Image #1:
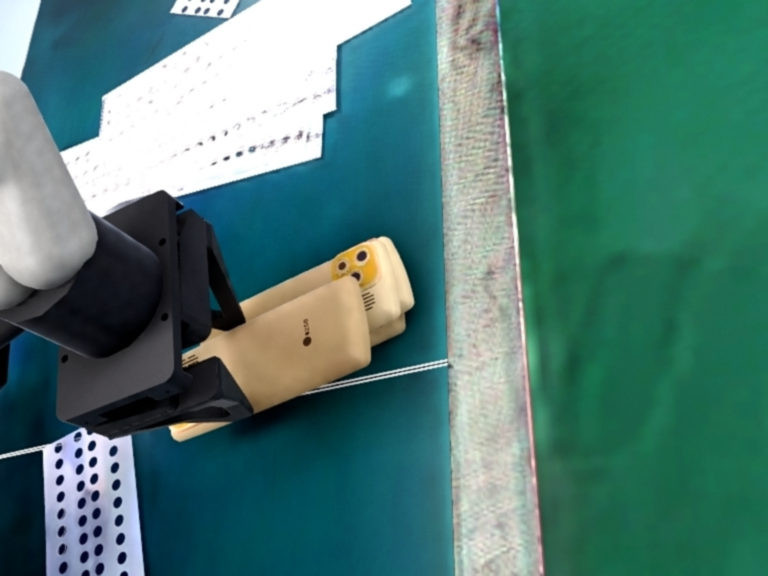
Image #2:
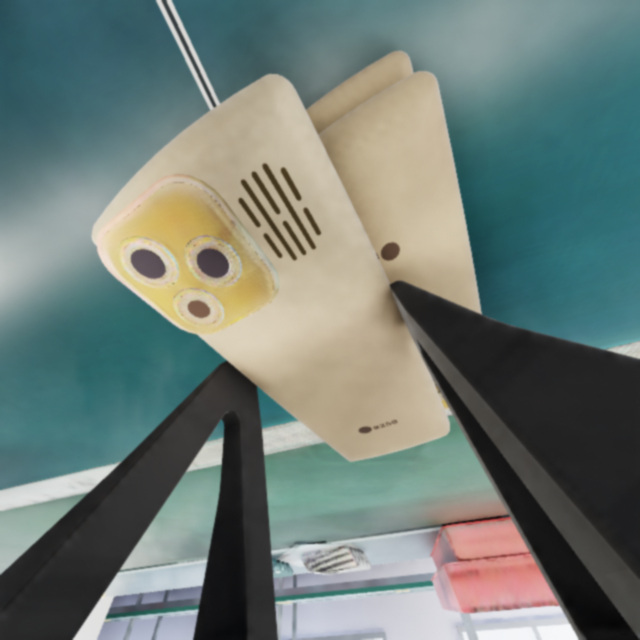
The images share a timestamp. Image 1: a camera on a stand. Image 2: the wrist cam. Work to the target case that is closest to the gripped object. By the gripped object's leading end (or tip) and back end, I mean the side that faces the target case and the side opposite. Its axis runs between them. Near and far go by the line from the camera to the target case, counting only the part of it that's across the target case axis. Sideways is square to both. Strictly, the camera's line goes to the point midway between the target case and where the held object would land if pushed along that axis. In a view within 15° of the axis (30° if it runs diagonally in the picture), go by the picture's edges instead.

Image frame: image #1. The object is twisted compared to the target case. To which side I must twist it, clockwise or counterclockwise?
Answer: Counterclockwise
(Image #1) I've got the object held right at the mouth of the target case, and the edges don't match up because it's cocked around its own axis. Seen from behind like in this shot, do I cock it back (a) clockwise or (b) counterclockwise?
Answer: b
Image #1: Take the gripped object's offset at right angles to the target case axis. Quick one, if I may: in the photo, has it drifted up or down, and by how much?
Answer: Down, 29.2 mm
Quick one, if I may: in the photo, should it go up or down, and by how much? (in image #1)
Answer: Up, 29.2 mm
